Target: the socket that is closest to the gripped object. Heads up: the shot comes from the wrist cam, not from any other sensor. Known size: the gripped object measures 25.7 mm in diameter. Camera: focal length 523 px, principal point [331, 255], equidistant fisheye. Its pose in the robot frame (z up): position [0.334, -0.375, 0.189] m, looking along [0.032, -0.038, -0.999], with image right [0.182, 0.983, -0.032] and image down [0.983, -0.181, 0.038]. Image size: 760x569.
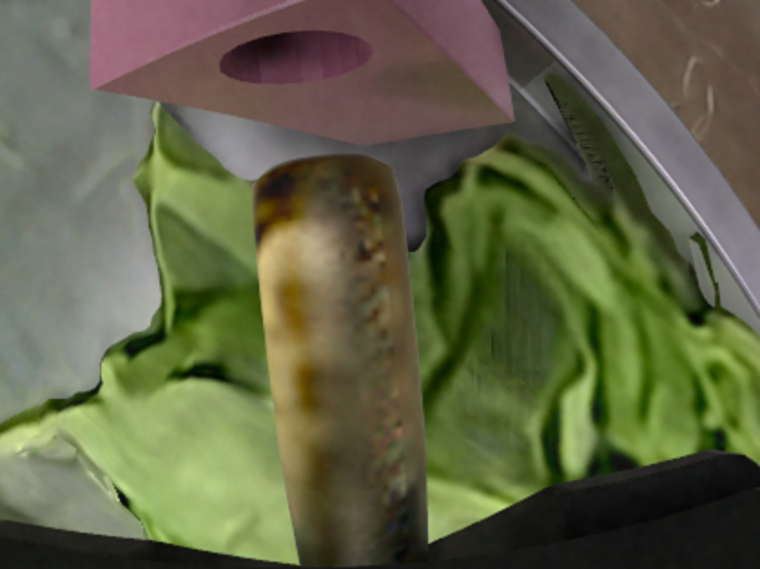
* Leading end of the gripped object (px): [322, 168]
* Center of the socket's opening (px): [296, 60]
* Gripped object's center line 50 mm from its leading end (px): [352, 450]
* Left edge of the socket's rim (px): [219, 70]
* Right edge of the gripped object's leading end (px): [389, 161]
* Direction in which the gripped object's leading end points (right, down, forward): [-0.11, -0.99, 0.04]
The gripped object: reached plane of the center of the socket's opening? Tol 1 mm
No
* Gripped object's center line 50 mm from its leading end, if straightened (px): [351, 442]
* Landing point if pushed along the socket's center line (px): [311, 63]
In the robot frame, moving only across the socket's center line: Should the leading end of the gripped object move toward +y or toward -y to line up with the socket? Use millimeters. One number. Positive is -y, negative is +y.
2.6
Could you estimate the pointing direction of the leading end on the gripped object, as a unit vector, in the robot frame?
[-0.99, 0.07, -0.08]
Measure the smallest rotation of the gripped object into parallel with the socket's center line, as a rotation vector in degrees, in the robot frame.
[0, 5, 0]
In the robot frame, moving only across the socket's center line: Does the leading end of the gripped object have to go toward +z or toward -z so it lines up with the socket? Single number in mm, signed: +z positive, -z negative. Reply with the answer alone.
2.4
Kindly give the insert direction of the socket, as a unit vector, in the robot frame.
[-1.00, 0.08, 0.00]
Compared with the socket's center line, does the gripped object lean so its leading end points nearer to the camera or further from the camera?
Further
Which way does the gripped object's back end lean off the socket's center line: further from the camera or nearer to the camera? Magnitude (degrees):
Nearer, 5 degrees
